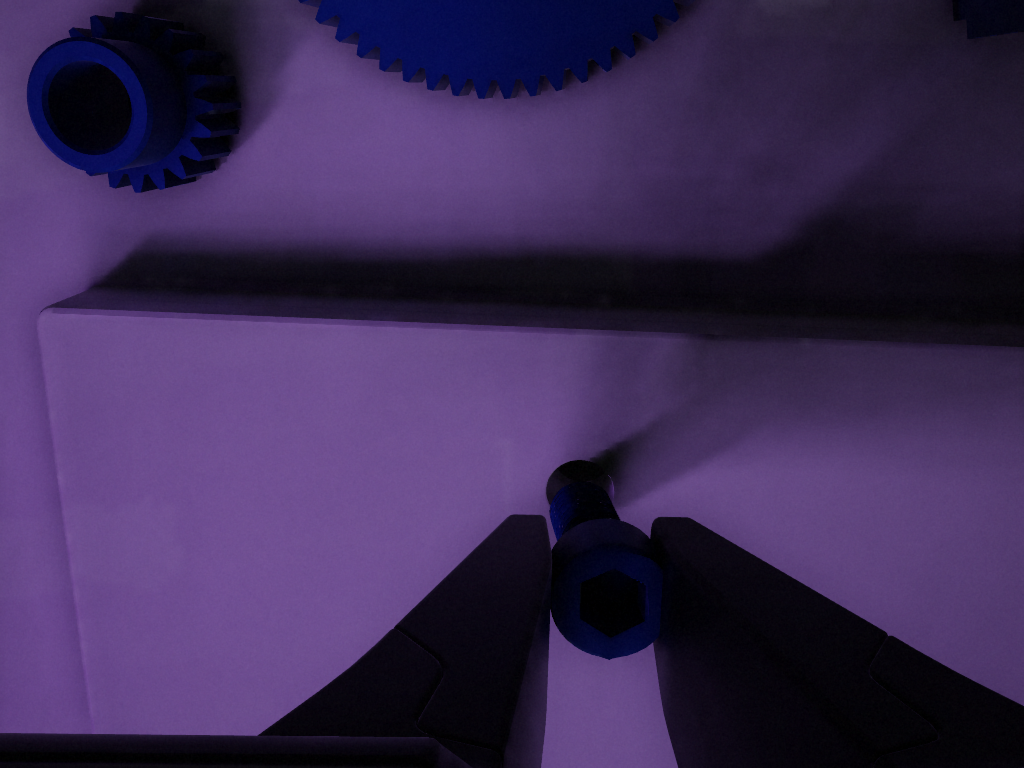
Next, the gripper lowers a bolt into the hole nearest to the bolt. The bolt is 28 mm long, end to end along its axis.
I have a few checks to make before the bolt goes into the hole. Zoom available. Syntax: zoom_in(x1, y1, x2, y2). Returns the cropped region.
zoom_in(430, 390, 690, 650)
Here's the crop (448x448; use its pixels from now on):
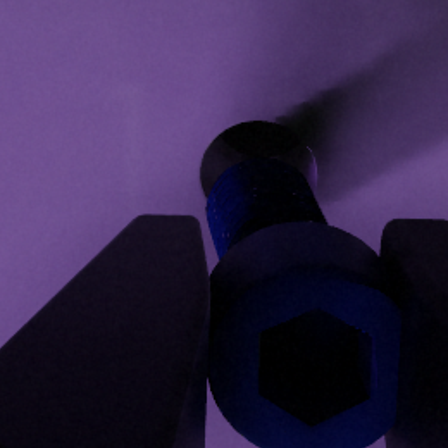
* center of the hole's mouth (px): (258, 175)

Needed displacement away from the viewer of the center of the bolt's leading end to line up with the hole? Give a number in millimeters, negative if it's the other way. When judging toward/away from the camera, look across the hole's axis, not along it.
-1
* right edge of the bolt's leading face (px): (314, 207)

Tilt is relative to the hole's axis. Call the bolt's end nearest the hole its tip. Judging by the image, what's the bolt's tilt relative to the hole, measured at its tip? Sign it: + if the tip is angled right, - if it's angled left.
-5°

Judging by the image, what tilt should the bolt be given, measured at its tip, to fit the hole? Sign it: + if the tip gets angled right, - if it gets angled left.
5°
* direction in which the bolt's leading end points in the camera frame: [-0.01, -0.21, 0.98]
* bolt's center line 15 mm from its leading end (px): (276, 281)

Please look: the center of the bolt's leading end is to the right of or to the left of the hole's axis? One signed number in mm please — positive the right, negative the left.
0
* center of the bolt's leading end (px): (259, 206)
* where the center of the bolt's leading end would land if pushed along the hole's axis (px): (261, 184)

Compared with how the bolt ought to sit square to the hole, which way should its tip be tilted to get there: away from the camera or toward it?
Toward it

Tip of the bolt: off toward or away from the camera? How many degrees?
Away, 5°
